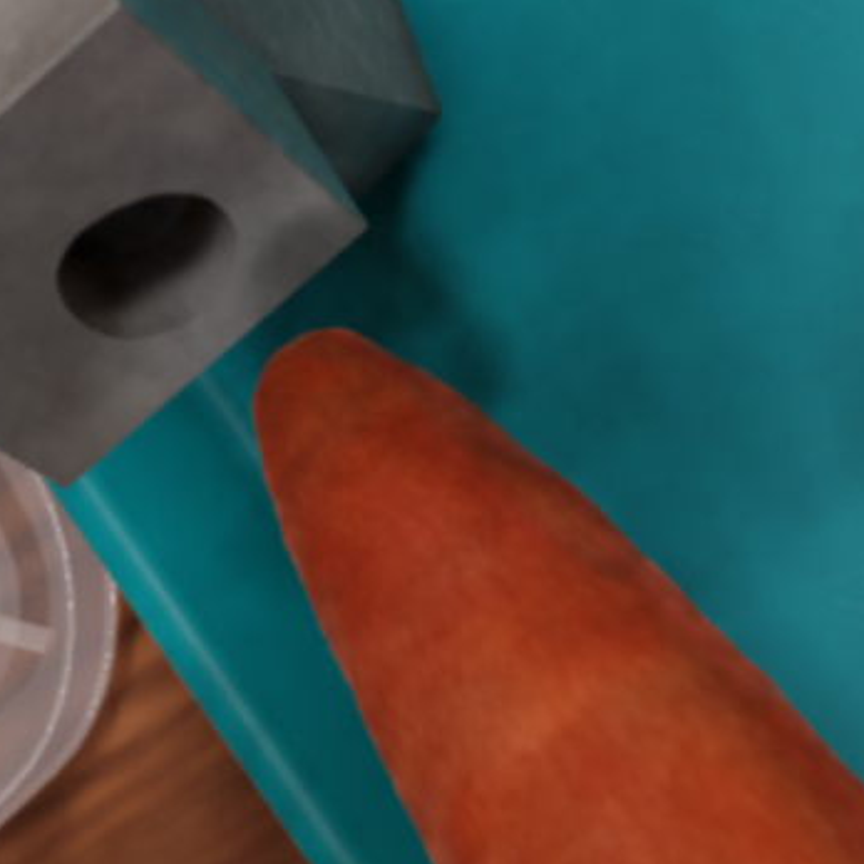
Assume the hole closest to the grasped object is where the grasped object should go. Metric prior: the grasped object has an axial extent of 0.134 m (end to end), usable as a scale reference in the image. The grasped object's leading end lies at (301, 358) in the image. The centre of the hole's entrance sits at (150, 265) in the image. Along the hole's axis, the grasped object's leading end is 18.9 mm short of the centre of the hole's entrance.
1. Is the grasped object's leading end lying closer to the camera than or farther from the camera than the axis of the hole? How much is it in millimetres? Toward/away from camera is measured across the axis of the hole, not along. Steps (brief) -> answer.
Leading end at (301, 358), hole at (150, 265)
Gap along the axis ≈ 18.9 mm
Pushed straight in, it lands at (213, 202)
Its miss has a component of 29.8 px closer to the camera
Scale that way ≈ 10.61 px/mm
Offset = 29.8 / 10.61 = 2.8 mm
So: 2.8 mm closer
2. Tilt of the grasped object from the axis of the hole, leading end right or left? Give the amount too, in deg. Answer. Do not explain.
2° left
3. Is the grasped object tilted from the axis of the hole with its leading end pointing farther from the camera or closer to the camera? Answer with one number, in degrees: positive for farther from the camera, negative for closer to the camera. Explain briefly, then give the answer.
If it were straight, the grasped object would be seen about 44° from end-on
It's seen about 41° from end-on
Its rear end leans 44 - 41 = 3° closer to the camera, so its leading end points farther from the camera
So: +3
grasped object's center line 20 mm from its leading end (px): (417, 540)
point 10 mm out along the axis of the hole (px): (191, 347)
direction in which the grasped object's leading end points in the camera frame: [-0.48, -0.59, 0.66]
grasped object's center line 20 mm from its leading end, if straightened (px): (413, 558)
